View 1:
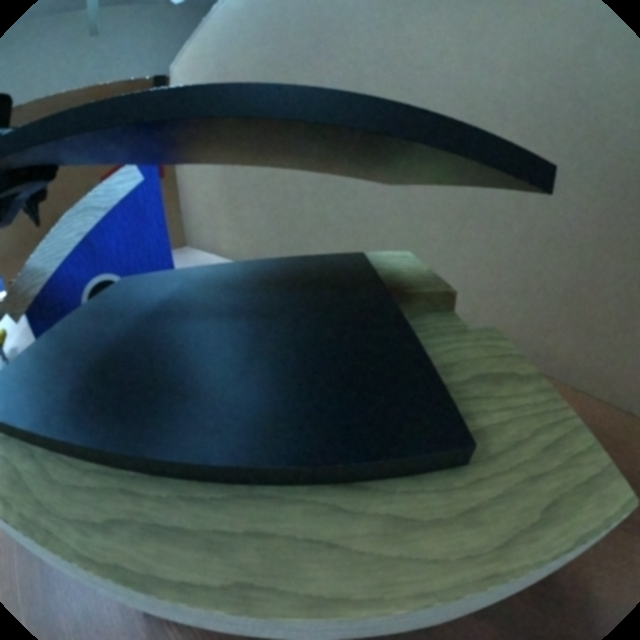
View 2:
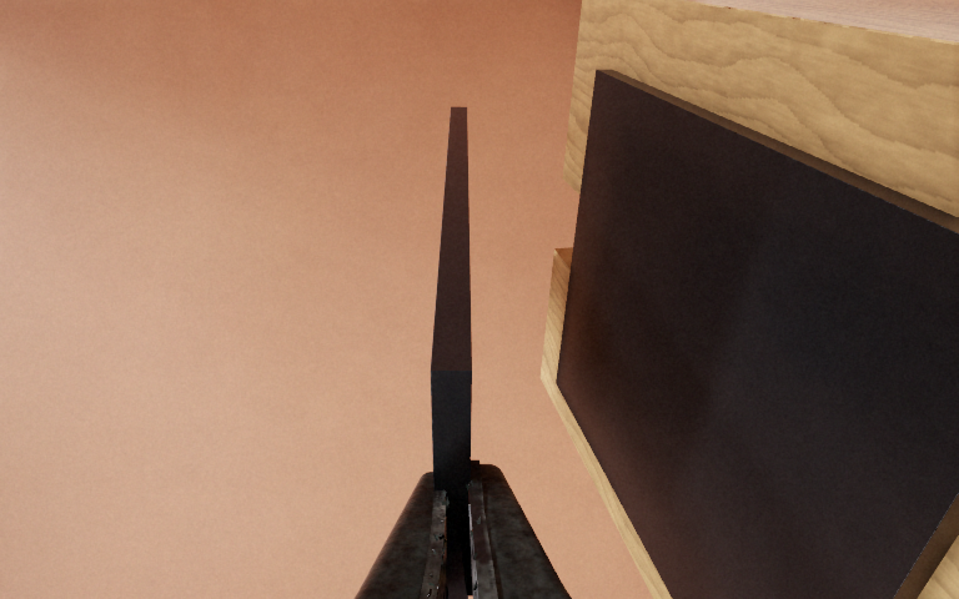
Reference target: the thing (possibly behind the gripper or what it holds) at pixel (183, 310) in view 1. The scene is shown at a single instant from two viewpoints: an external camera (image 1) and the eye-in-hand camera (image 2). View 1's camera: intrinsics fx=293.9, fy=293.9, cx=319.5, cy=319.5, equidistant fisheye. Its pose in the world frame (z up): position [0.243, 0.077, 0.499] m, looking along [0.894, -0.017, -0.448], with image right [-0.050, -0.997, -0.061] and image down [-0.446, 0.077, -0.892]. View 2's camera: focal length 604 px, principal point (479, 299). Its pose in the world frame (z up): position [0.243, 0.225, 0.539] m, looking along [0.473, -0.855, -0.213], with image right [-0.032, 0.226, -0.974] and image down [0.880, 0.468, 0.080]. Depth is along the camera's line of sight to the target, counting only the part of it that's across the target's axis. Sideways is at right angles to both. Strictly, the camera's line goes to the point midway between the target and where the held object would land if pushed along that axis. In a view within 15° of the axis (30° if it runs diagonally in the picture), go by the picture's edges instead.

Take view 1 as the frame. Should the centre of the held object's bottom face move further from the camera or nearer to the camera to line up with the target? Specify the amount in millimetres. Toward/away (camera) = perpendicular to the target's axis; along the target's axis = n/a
6.9 mm nearer
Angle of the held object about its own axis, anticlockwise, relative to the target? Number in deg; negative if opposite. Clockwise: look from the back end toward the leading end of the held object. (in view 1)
-1
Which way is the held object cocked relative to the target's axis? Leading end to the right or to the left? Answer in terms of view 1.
Left
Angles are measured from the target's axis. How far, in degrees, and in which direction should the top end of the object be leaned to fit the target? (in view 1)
11° to the left
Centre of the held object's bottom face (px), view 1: (226, 155)
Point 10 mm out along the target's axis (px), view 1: (175, 280)
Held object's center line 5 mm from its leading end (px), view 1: (228, 140)
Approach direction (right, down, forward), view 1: [0.06, 0.89, 0.45]
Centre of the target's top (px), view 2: (669, 363)
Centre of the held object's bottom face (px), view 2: (466, 387)
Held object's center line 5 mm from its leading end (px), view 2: (446, 387)
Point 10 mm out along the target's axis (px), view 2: (630, 367)
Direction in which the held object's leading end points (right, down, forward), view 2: [1.00, 0.01, 0.03]
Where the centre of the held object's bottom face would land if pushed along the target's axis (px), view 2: (628, 369)
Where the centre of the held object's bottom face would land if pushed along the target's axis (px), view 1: (244, 289)
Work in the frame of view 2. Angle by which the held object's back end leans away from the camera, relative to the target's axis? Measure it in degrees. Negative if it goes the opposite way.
10
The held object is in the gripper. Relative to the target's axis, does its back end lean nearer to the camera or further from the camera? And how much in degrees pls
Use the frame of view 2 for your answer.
10° further
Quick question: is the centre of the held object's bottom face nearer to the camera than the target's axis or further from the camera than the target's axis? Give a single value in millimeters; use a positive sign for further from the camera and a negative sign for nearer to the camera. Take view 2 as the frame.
22.6
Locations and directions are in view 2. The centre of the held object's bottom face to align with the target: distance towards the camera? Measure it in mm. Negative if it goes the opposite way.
22.6
